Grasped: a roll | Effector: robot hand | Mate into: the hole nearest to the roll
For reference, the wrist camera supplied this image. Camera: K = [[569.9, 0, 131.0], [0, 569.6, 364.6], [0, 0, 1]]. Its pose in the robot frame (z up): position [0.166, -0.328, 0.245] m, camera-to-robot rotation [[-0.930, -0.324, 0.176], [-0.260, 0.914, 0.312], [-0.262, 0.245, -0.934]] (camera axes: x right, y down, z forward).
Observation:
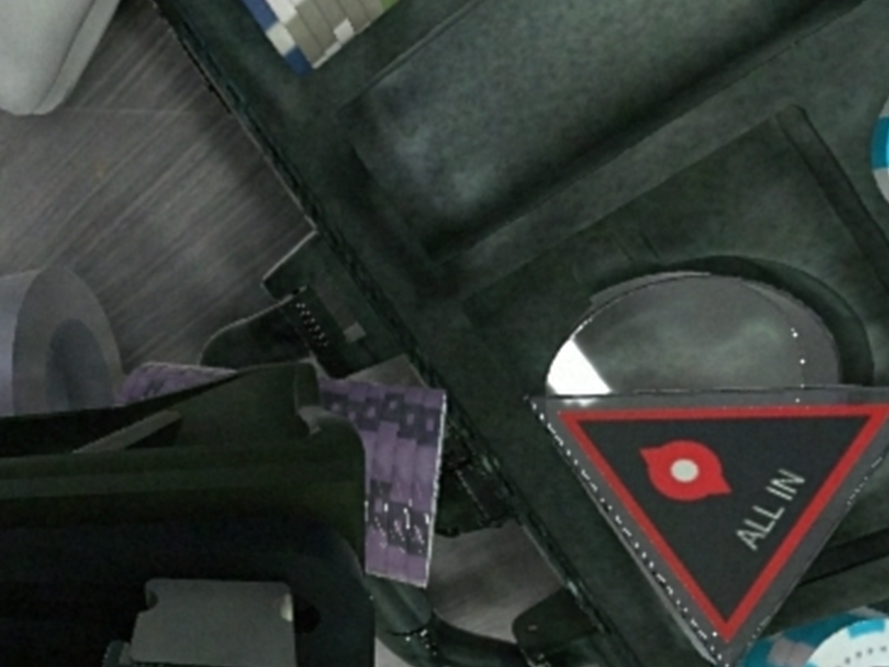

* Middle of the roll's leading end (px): (145, 437)
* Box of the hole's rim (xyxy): [45, 317, 115, 491]
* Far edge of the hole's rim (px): (114, 402)
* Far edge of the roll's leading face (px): (177, 434)
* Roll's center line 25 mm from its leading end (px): (237, 452)
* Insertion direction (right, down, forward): [-0.94, 0.13, 0.30]
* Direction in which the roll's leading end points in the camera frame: [-0.86, -0.08, 0.50]
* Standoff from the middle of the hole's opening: 11.8 mm
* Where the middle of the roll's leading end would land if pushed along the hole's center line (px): (102, 441)
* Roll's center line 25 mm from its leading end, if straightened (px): (242, 427)
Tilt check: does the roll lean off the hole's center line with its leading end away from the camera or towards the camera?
Away
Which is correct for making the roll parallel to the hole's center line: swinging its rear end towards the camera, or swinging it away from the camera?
Away
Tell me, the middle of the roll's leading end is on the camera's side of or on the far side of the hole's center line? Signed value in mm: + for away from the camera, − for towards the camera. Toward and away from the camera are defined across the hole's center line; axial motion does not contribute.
+9.2
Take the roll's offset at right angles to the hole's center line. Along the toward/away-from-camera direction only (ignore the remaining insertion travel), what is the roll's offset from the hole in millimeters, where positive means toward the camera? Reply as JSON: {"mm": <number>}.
{"mm": -9.2}
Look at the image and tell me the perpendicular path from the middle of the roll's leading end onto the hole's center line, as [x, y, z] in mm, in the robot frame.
[5.8, -11.2, 5.7]
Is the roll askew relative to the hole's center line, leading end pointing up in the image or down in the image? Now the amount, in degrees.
13° up
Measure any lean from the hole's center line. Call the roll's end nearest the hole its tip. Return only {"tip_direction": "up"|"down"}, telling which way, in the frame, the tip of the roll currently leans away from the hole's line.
{"tip_direction": "up"}
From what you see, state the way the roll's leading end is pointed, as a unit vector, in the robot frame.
[0.92, 0.30, -0.26]
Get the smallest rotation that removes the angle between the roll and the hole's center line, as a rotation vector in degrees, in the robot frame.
[7, -13, 9]
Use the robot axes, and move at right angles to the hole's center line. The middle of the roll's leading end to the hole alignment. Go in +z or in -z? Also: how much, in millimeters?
5.7 mm +z
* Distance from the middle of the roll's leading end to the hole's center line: 13.8 mm
